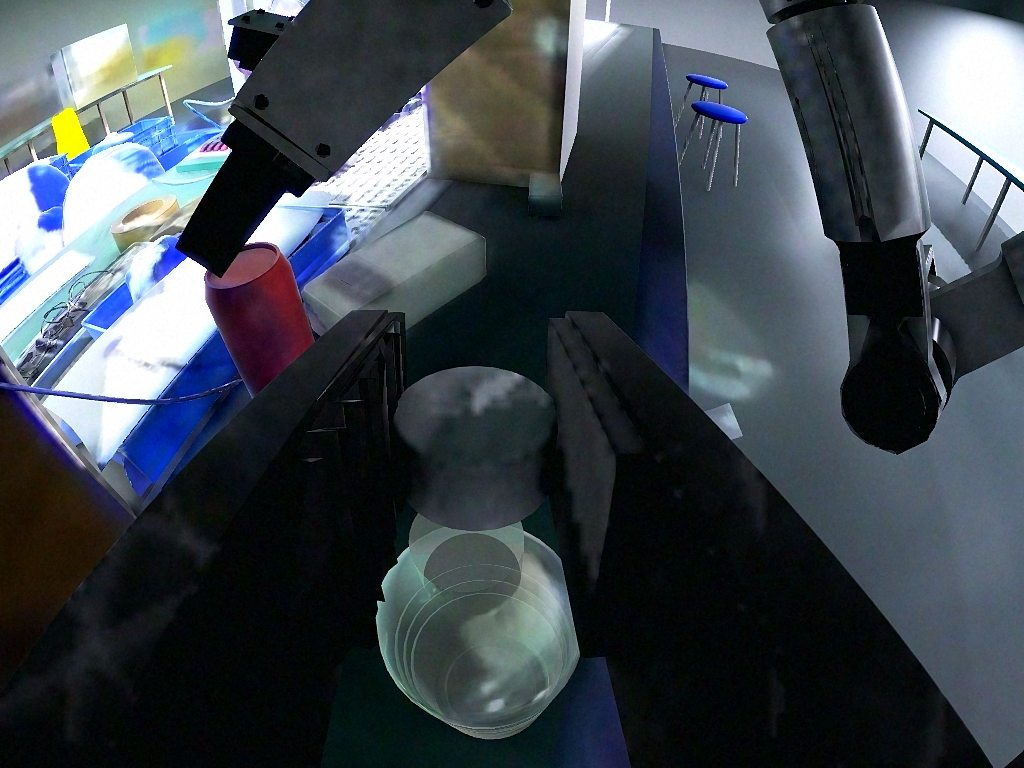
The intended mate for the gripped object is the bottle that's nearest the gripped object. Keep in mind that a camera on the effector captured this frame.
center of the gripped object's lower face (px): [475, 476]
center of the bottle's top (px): [466, 537]
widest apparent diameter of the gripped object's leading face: 152 px
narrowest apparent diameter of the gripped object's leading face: 107 px
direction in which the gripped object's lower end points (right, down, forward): [-0.04, 0.83, 0.55]
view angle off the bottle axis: 25.3 degrees
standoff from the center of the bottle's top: 16.8 mm
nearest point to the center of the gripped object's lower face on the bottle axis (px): [459, 493]
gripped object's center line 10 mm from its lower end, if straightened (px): [472, 439]
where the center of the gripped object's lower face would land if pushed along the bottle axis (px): [479, 522]

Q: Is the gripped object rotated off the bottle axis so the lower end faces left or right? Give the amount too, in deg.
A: 3.3 degrees left

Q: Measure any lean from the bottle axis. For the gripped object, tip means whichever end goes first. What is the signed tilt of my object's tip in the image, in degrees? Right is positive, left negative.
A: -3.3°

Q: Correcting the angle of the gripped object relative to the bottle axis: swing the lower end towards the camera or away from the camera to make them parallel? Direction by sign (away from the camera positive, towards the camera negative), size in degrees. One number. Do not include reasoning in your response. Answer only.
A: +12.9

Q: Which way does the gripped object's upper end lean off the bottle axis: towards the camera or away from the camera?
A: away

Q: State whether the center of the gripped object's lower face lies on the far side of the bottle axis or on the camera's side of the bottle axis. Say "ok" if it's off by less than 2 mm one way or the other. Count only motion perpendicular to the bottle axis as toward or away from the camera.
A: far side

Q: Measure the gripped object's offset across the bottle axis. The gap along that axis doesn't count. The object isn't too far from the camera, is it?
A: Yes, it is.
